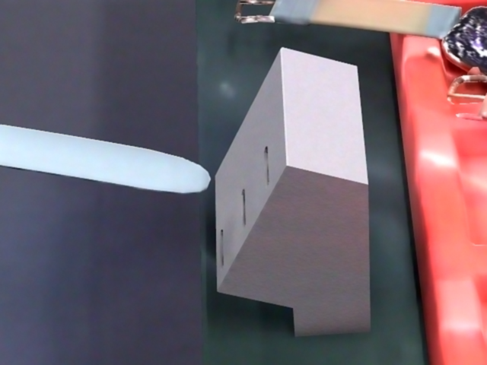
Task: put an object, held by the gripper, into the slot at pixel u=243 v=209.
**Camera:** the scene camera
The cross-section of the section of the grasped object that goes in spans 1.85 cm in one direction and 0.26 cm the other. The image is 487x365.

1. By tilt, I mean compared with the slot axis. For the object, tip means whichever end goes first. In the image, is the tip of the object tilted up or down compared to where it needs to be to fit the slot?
up
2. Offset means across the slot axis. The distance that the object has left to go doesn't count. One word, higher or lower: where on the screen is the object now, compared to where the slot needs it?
higher
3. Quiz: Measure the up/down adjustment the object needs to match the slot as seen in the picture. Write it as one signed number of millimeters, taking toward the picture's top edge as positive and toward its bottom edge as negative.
-8 mm
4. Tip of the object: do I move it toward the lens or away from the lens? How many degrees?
Away from the lens, 3°
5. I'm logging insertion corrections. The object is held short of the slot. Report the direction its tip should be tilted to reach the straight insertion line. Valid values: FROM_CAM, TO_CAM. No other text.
FROM_CAM
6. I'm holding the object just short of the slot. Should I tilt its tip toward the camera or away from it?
Away from the camera.
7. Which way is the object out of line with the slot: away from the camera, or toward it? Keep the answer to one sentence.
It is out of line away from the camera.
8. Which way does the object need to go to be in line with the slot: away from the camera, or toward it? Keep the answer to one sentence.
It needs to go toward the camera.
